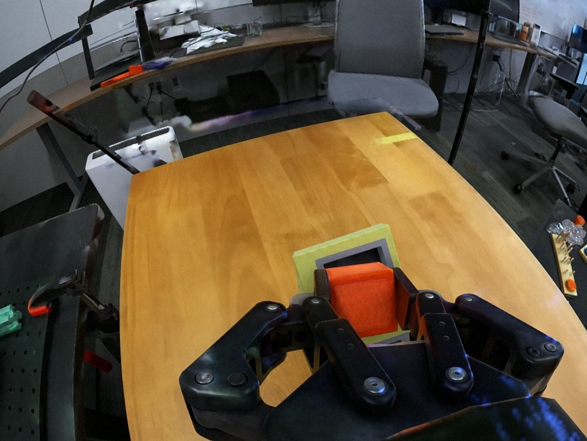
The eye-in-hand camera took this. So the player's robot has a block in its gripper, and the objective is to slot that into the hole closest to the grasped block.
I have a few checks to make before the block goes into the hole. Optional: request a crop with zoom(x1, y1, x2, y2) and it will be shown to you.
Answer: zoom(290, 220, 440, 370)
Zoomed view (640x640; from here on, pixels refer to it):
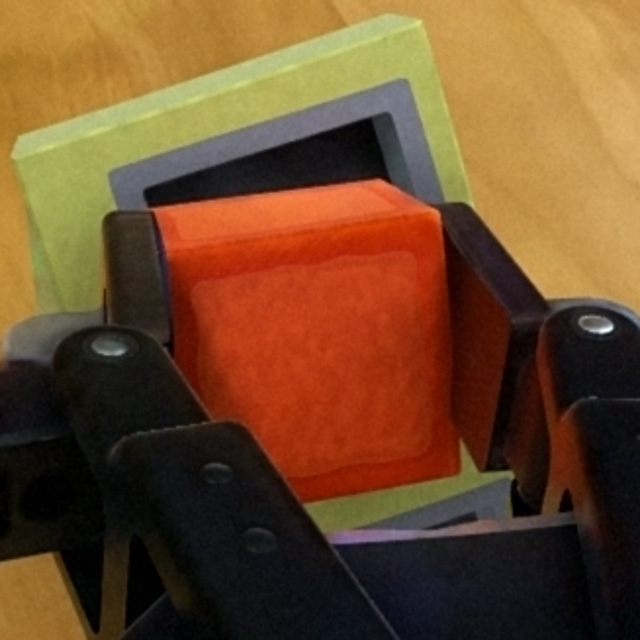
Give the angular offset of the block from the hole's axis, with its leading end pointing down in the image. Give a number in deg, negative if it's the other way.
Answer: +2
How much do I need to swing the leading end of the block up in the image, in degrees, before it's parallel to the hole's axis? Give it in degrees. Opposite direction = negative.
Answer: +2
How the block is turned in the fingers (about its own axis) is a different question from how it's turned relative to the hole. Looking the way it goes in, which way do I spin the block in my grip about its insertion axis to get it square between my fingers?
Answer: Clockwise
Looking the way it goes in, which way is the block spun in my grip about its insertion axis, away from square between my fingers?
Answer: Counterclockwise
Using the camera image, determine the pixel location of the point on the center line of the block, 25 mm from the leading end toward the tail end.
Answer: (309, 362)
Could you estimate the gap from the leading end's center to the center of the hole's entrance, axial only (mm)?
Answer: 11.1 mm
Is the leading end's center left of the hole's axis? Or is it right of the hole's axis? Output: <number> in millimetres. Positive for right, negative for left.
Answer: -6.1
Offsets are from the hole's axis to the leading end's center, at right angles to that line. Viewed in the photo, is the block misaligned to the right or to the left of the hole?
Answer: Left
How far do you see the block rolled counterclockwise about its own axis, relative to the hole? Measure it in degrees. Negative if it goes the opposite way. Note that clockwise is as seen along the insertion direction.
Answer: -11
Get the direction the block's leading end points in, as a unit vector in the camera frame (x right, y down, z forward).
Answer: [0.03, 0.00, 1.00]
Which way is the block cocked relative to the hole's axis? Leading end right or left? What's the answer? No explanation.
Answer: Left
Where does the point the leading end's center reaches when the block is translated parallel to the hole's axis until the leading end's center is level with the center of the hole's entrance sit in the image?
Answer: (264, 295)
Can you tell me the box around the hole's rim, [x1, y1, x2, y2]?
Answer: [139, 104, 456, 429]
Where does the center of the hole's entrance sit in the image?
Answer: (304, 271)
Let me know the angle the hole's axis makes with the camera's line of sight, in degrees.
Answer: 18°
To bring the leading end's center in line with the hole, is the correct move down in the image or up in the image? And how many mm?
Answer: Up, 3.7 mm
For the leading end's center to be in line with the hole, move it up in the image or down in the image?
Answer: Up
